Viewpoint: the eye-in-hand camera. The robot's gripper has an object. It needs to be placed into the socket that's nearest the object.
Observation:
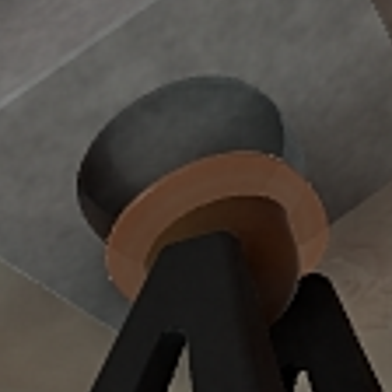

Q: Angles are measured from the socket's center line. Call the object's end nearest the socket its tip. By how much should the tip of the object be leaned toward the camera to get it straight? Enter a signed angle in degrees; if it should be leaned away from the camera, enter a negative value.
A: -2°
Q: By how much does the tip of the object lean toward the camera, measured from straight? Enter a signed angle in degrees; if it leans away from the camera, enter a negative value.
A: 2°
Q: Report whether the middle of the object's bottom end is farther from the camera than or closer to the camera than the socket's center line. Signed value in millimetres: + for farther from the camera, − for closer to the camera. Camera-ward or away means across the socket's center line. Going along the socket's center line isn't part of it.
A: 9.2
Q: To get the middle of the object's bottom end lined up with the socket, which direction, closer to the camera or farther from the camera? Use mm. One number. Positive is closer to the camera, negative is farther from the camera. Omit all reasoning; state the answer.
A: 9.2
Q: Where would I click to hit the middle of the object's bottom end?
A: (228, 241)
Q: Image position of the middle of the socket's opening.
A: (205, 181)
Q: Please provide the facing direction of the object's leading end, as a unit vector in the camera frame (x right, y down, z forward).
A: [-0.37, -0.57, 0.73]
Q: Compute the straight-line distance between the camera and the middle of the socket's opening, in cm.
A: 13.8 cm
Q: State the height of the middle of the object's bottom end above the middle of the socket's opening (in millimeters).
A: 7.6
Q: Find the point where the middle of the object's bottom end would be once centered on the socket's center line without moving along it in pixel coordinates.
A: (219, 210)
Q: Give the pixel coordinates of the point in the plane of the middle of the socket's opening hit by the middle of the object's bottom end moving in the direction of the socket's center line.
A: (214, 211)
